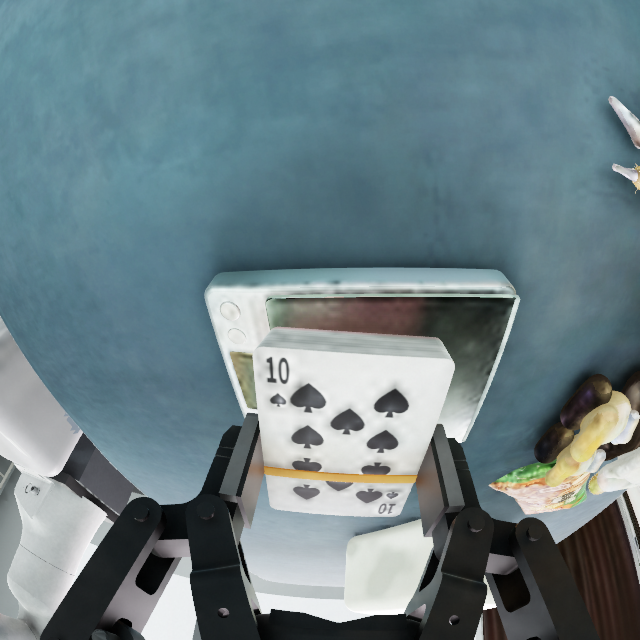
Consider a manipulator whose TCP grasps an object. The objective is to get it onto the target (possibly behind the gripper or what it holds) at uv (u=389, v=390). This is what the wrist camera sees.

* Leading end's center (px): (346, 428)
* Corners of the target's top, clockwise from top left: (263, 299), (520, 298), (464, 442), (293, 445)
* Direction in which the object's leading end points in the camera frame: [0.08, -0.44, 0.89]
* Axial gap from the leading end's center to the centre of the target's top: 23.9 mm
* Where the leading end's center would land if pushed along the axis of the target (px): (347, 383)
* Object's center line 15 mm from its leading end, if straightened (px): (345, 461)
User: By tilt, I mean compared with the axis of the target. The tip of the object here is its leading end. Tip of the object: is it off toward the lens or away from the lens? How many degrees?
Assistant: Away from the lens, 9°
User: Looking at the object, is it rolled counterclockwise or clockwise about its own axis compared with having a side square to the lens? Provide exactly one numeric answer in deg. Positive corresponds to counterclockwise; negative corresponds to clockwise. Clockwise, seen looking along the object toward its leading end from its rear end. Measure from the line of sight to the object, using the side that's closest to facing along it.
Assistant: -4
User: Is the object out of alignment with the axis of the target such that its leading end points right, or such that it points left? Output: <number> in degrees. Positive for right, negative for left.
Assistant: -1
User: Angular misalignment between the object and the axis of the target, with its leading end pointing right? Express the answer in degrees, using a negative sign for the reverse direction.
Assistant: -1
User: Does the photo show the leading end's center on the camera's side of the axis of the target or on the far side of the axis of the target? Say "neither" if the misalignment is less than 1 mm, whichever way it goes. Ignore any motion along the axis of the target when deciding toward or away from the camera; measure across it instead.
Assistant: Camera's side
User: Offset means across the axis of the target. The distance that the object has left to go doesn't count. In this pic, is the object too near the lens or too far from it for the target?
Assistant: Too near
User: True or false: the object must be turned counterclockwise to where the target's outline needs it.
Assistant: True
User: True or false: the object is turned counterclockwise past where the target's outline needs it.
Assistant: False
